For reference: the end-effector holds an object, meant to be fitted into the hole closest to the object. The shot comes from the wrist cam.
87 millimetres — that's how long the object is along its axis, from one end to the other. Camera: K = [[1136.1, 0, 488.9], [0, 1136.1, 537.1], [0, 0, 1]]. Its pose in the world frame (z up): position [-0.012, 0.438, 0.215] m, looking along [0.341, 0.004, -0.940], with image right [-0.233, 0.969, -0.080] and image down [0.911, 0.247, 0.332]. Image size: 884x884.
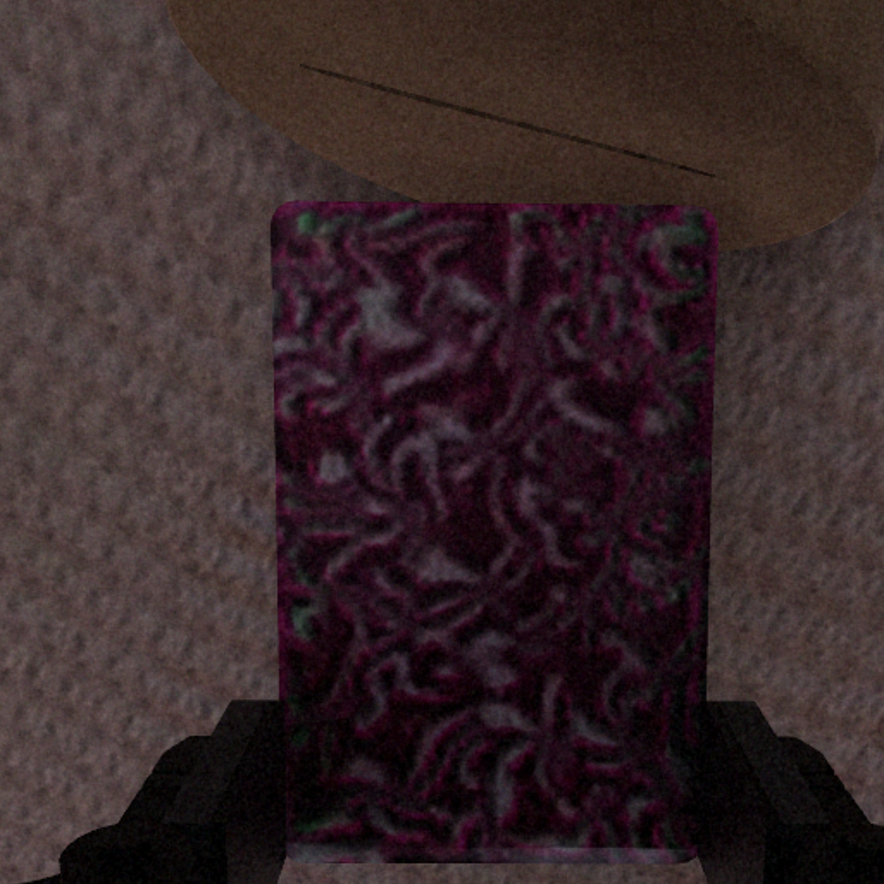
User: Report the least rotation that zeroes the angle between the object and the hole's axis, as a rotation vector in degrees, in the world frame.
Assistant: [5, -8, -13]

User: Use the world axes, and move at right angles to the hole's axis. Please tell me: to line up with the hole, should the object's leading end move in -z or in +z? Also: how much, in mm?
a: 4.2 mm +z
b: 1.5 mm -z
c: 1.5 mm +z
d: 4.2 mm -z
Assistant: d

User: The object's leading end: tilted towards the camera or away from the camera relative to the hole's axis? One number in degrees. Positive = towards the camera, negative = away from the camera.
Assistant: 7.3

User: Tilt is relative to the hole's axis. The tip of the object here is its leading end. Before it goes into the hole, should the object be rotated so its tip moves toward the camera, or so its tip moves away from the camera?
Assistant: It should be rotated so its tip moves away from the camera.

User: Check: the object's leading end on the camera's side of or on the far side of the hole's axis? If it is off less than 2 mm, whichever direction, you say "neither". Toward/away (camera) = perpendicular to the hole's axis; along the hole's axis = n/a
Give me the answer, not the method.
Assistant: camera's side

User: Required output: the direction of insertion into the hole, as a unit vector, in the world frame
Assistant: [-0.93, 0.00, -0.37]

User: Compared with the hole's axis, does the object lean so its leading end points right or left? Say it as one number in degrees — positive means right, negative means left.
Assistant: -14.4

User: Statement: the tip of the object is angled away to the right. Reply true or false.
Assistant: false

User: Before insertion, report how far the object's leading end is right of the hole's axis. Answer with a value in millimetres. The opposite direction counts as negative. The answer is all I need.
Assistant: 0.2

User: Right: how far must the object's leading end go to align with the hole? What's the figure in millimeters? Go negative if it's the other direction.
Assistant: -0.2

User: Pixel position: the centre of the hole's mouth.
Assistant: (514, 123)

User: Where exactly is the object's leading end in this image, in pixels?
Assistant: (496, 203)

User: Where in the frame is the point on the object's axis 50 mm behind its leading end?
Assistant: (493, 592)

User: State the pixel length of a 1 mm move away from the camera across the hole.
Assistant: 3.0

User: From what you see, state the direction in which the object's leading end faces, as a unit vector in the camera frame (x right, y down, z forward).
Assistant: [0.01, -0.99, -0.11]

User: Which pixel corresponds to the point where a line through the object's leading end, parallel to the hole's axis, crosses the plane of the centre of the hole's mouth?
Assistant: (520, 110)
